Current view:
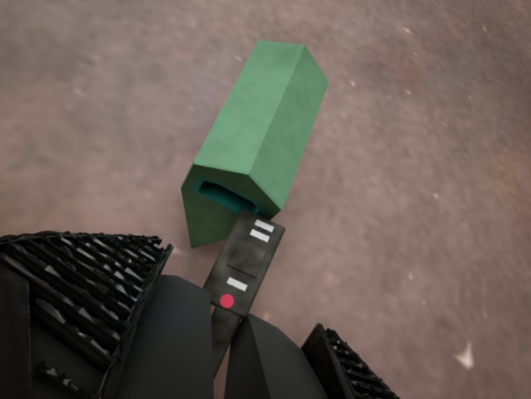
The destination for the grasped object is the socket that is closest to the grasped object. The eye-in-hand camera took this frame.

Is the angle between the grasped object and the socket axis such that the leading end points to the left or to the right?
right

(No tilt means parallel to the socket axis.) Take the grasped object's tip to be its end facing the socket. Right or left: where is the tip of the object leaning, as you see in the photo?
right

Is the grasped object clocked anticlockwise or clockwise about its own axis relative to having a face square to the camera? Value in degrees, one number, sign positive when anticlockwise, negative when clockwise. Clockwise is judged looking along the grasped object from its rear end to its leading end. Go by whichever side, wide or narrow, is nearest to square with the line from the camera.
3

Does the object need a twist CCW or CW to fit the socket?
It needs a 14° twist CW.

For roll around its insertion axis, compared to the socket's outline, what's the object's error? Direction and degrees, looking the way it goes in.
Counterclockwise 14°

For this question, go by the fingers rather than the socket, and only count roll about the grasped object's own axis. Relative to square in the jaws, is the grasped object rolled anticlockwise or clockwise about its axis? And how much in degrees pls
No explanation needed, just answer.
15° anticlockwise

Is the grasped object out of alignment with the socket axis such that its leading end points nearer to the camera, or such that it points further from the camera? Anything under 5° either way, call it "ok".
nearer

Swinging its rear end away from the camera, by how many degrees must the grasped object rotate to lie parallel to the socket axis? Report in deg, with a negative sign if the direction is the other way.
-9

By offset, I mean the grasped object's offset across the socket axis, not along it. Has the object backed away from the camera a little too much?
Yes

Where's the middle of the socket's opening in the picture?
(229, 199)

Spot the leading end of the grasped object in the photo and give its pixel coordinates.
(263, 219)

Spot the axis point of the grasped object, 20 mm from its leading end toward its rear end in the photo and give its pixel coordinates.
(231, 286)

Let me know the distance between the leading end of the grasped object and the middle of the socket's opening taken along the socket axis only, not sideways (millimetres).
0.7

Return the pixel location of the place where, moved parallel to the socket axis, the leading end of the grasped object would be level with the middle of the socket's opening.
(264, 217)

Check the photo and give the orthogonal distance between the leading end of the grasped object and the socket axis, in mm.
10.8
